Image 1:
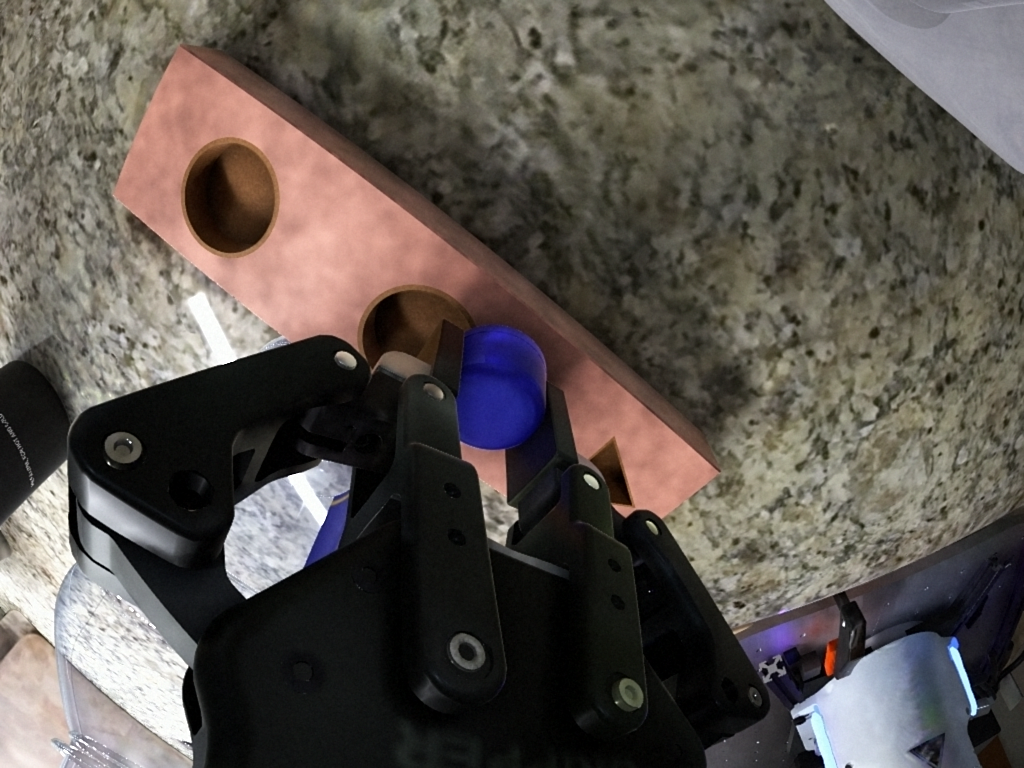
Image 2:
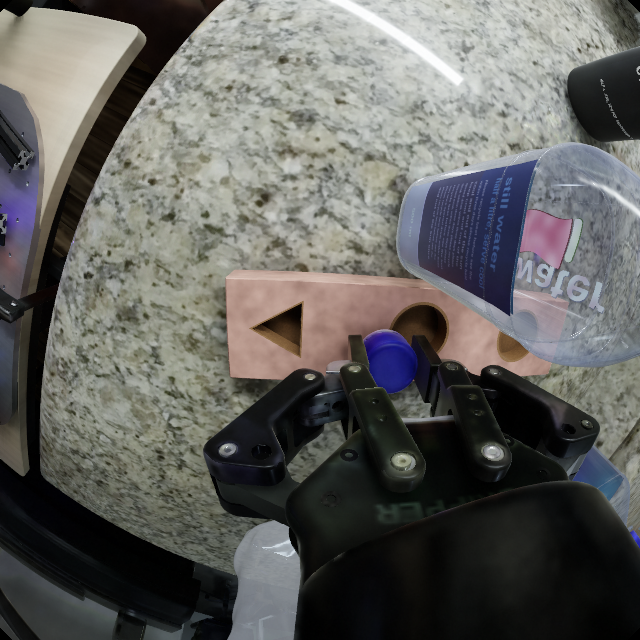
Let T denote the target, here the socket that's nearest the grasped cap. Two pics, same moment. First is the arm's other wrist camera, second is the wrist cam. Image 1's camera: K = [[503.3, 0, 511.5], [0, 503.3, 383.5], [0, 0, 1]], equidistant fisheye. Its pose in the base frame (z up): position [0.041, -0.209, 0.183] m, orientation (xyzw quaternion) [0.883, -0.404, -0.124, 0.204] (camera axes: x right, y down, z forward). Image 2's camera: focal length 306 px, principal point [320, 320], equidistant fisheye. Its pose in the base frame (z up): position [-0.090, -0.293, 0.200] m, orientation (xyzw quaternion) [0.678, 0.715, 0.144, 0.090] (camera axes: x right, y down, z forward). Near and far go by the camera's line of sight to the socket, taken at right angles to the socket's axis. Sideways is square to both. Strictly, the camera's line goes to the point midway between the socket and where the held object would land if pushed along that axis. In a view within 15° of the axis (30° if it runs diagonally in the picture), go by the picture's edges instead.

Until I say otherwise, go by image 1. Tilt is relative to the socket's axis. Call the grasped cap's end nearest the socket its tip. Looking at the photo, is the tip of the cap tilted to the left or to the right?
To the left.

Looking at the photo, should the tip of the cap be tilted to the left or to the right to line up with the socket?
To the right.

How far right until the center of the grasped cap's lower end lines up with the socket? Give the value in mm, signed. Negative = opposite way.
-24.9

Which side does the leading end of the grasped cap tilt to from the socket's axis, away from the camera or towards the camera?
Towards

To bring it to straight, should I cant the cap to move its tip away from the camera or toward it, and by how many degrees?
Tip away from the camera, 6°
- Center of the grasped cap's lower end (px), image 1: [494, 369]
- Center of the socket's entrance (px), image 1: [417, 345]
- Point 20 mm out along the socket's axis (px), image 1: [401, 374]
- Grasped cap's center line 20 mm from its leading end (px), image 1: [489, 409]
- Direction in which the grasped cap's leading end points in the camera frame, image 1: [0.05, -0.56, 0.83]
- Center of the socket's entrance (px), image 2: [419, 334]
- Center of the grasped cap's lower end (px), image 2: [383, 355]
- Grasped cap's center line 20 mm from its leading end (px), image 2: [390, 368]
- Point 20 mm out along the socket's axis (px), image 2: [432, 348]
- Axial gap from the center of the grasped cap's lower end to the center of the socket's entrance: 4.6 mm
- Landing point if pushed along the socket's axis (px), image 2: [381, 351]
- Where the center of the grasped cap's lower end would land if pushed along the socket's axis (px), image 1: [496, 363]
